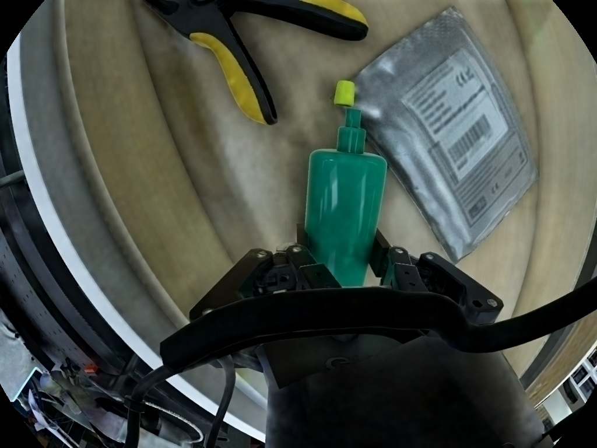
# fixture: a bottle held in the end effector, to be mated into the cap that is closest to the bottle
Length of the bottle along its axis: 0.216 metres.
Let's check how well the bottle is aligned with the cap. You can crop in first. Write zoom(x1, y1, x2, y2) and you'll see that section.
zoom(320, 60, 420, 160)
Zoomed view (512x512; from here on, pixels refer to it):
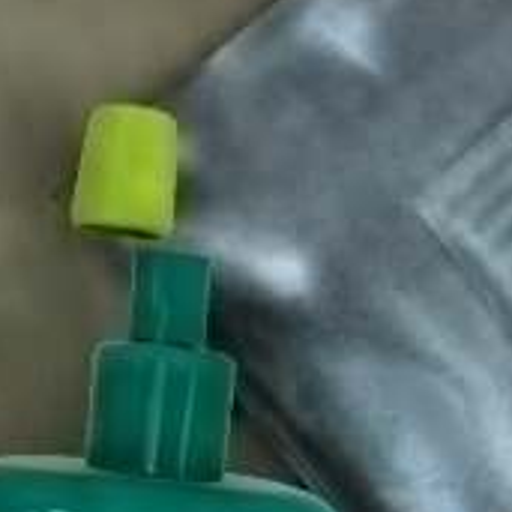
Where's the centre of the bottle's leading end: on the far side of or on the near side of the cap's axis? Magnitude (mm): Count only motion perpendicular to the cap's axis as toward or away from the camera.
Can't tell exactly from this view: probably between 13 mm to the near side and 1 mm to the far side. A closer look or another angle would help.
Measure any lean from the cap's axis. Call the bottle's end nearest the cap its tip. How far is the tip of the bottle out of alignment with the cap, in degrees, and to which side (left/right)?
3.6 degrees, left
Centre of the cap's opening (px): (120, 231)
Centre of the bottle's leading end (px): (172, 255)
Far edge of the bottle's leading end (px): (171, 258)
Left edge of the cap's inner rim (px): (78, 225)
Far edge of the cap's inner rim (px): (120, 235)
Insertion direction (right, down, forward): [0.11, -0.90, -0.41]
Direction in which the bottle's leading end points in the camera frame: [0.05, -0.91, -0.40]
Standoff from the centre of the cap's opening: 2 mm
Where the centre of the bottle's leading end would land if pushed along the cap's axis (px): (175, 236)
